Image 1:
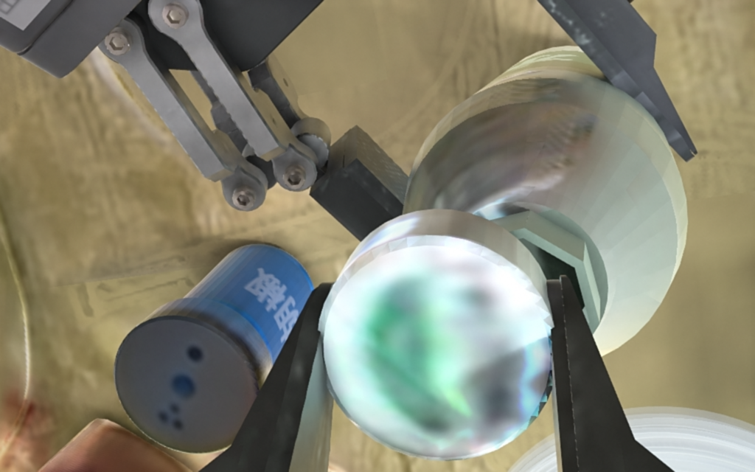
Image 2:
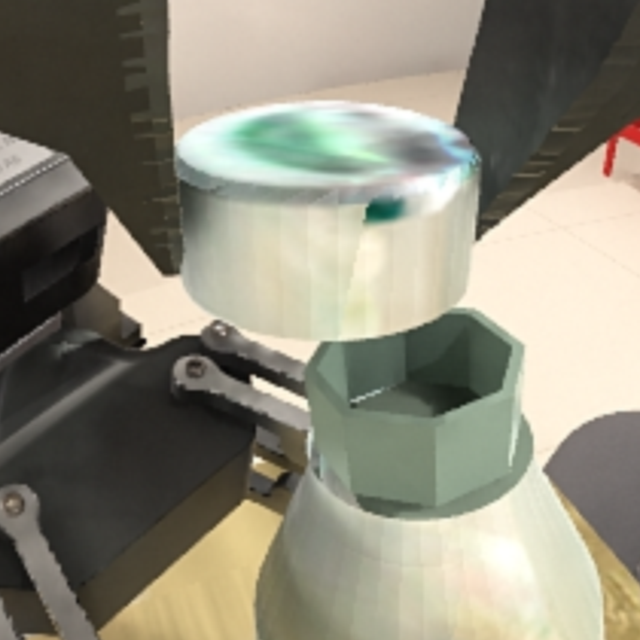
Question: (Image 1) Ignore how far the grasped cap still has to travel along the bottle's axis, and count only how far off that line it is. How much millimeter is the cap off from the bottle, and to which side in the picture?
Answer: 9.1 mm to the left
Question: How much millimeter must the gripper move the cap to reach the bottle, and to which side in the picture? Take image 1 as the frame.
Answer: 9.1 mm to the right
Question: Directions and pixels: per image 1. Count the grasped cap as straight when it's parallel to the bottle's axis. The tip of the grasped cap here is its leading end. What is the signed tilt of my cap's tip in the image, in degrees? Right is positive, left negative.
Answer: -6°
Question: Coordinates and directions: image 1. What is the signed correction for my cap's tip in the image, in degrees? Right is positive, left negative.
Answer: 6°
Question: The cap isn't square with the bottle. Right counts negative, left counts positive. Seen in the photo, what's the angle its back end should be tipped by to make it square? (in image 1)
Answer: 6°
